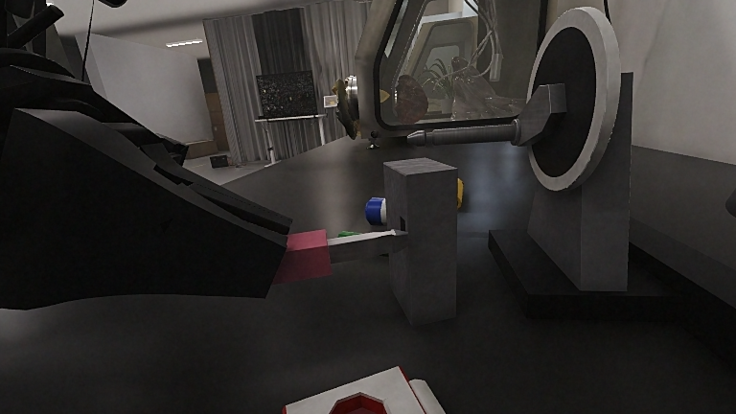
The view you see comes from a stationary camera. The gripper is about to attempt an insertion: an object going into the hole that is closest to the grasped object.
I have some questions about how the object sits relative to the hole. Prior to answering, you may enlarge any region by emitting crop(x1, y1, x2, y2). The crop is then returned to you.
crop(350, 200, 460, 310)
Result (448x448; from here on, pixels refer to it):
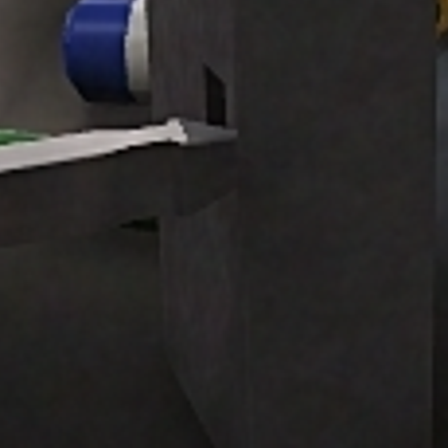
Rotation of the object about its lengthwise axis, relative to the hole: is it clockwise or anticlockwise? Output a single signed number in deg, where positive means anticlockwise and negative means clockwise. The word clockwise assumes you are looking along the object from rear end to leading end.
-13
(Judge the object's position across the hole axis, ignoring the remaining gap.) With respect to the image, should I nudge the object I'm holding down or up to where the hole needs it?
up
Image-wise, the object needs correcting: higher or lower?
Higher
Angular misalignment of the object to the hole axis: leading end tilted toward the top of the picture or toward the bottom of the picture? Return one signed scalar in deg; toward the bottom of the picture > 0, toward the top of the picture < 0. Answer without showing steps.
0
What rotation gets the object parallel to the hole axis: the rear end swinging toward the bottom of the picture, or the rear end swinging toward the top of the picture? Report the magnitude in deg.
0°
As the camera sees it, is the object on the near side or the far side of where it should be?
the near side
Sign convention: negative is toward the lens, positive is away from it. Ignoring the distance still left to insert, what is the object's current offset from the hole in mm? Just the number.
-7.3
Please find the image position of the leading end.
(237, 159)
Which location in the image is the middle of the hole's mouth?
(216, 123)
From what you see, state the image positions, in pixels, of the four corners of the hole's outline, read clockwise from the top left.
(203, 62), (224, 83), (229, 185), (208, 160)
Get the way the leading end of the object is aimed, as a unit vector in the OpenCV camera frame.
[0.98, -0.14, 0.13]
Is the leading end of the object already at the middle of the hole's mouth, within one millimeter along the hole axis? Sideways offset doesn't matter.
yes
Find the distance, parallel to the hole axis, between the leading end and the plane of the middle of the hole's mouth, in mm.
0.5 mm
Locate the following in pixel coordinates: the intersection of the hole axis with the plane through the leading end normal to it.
(211, 124)
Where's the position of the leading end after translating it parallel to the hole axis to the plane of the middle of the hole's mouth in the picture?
(242, 158)
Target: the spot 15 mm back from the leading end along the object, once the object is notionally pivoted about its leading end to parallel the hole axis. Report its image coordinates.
(104, 181)
